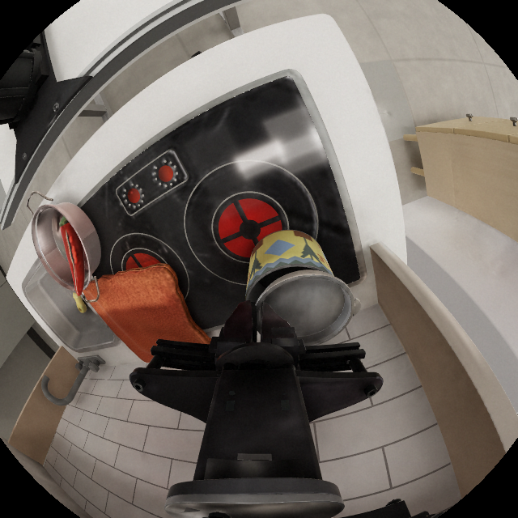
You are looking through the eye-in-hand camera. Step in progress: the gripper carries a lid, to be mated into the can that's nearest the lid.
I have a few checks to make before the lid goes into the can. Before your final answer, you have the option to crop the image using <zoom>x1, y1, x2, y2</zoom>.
<zoom>220, 230, 390, 400</zoom>
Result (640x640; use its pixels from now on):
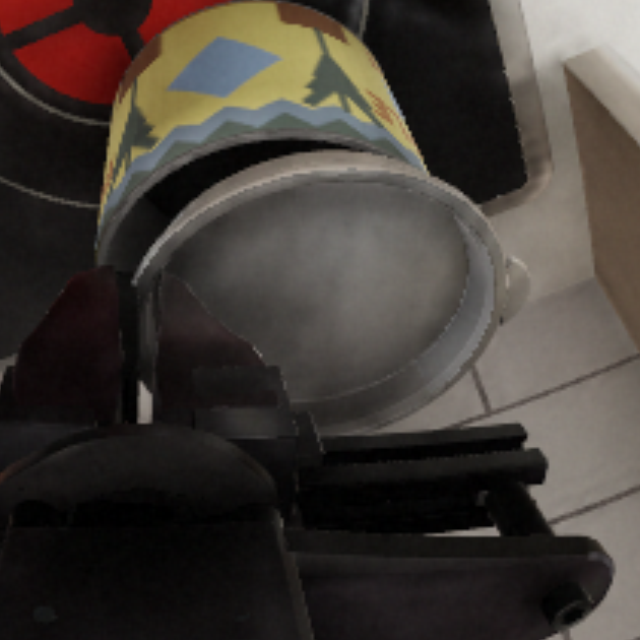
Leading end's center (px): (312,290)
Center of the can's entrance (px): (275,284)
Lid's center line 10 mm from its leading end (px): (321,330)
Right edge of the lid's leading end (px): (473,256)
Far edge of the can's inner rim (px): (295,392)
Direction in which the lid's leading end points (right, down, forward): [0.01, -0.50, 0.87]
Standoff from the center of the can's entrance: 1 mm
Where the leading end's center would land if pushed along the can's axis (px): (312,287)
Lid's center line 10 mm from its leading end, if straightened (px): (320,330)

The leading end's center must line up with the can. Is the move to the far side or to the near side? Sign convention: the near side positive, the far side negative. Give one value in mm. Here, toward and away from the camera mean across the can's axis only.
2

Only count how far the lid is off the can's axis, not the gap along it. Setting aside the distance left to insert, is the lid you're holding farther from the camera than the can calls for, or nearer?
Farther
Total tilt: 1°
